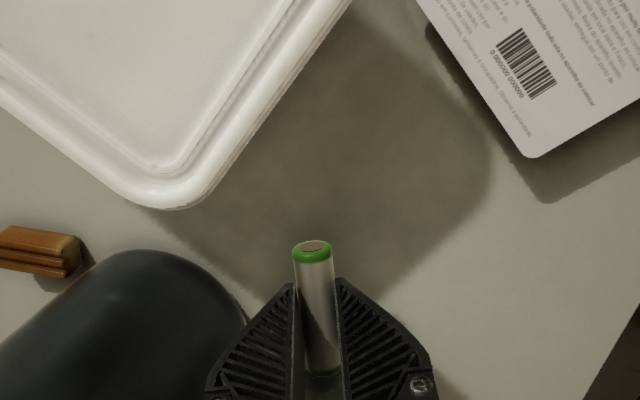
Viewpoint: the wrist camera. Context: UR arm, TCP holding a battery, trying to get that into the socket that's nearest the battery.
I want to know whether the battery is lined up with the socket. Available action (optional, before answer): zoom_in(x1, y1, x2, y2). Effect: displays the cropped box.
zoom_in(200, 210, 390, 400)
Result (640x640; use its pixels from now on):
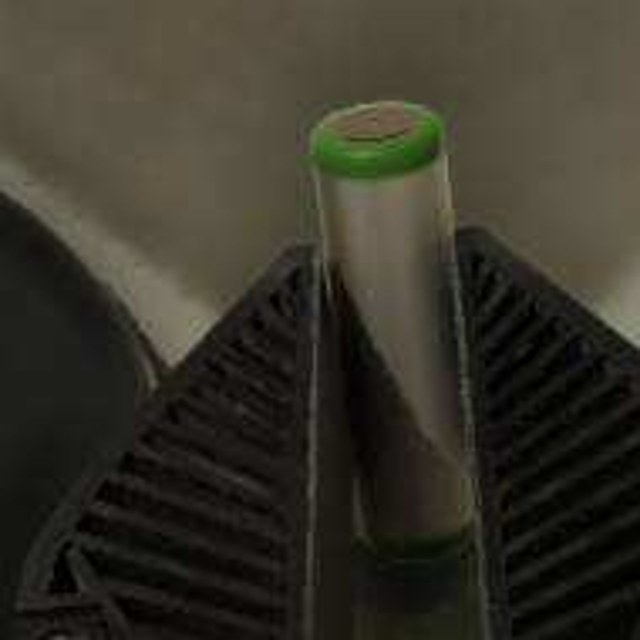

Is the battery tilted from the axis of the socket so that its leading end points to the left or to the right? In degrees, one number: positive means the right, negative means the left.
1

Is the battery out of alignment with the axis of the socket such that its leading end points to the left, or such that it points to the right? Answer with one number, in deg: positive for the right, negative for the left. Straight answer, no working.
1
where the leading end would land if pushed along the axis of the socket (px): (423, 541)
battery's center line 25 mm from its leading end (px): (400, 338)

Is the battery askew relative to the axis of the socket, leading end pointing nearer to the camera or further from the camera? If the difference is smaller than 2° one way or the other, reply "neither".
nearer

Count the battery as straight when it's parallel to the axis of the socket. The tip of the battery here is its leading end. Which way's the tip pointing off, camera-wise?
Toward the camera.
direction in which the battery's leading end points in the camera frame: [0.10, 0.95, 0.28]
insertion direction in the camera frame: [0.08, 0.91, 0.40]
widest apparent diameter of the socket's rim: 133 px
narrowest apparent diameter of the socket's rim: 95 px
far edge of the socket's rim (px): (402, 519)
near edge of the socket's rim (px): (411, 615)
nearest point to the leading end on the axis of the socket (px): (406, 560)

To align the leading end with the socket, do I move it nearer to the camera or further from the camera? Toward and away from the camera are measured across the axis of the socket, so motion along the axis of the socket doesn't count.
nearer
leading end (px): (423, 535)

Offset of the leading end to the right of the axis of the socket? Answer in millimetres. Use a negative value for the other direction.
2
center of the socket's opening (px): (407, 566)
